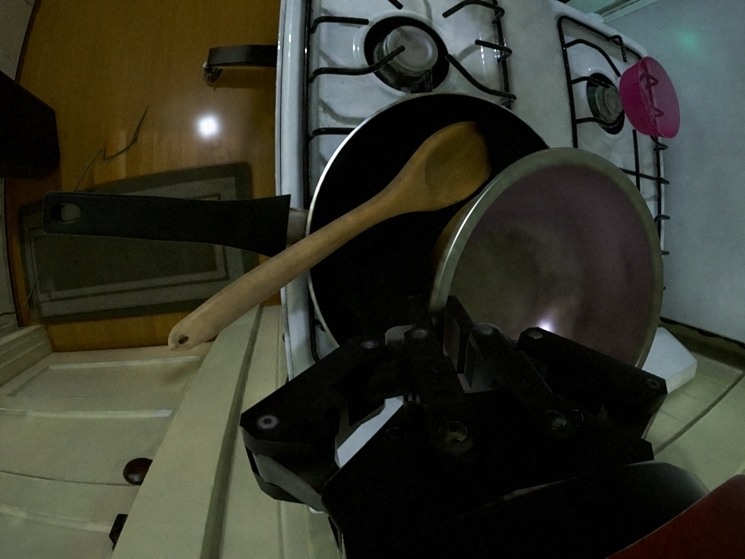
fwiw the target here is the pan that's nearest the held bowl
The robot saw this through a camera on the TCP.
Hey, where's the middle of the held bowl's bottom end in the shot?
(496, 287)
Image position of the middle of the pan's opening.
(471, 250)
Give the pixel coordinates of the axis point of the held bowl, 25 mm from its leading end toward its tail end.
(514, 293)
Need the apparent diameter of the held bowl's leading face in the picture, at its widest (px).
117
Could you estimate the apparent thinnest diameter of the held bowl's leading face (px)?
96
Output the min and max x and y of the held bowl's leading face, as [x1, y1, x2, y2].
[443, 228, 541, 344]
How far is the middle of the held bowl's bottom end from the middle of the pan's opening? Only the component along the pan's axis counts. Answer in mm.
33.6 mm
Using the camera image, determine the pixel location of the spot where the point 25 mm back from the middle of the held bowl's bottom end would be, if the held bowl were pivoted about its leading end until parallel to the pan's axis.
(516, 294)
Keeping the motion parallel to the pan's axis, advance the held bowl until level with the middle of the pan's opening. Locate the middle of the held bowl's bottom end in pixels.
(473, 280)
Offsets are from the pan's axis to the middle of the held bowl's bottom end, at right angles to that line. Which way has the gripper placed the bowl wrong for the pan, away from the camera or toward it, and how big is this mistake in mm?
Away from the camera, 9.7 mm.
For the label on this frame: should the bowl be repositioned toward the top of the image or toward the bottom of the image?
Top
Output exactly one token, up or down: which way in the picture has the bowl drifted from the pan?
down
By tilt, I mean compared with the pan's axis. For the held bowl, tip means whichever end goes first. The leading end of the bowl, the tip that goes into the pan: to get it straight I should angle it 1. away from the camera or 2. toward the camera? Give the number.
2
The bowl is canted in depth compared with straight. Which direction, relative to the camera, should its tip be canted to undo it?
Toward the camera
